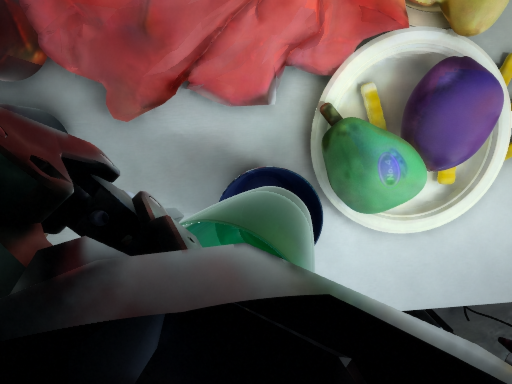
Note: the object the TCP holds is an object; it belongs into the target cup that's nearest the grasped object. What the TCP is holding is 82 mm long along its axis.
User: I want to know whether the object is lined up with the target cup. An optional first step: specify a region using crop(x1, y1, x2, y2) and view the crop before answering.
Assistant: crop(160, 90, 370, 300)
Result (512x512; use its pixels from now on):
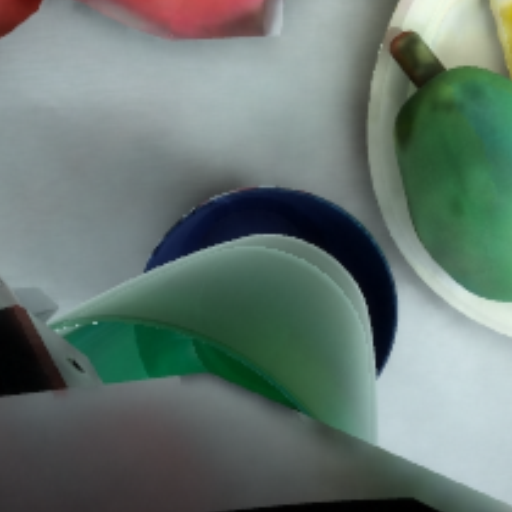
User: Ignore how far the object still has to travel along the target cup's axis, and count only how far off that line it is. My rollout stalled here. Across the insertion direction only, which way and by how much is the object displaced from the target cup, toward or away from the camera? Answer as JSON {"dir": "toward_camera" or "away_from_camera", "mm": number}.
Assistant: {"dir": "toward_camera", "mm": 4.0}
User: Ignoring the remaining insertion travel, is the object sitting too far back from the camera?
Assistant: No.
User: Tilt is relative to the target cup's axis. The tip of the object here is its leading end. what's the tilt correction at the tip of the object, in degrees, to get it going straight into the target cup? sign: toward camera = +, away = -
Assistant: -5°
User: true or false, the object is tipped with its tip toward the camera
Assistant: true
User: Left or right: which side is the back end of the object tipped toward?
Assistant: Left
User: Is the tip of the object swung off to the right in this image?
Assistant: Yes.
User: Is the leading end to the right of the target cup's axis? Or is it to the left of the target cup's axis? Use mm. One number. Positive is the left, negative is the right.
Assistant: -2.7
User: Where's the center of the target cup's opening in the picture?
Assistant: (267, 318)
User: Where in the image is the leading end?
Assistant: (277, 320)
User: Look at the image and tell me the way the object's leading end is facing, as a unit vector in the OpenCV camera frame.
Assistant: [0.31, -0.36, 0.88]
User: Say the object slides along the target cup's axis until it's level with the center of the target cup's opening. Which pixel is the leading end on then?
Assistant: (272, 303)
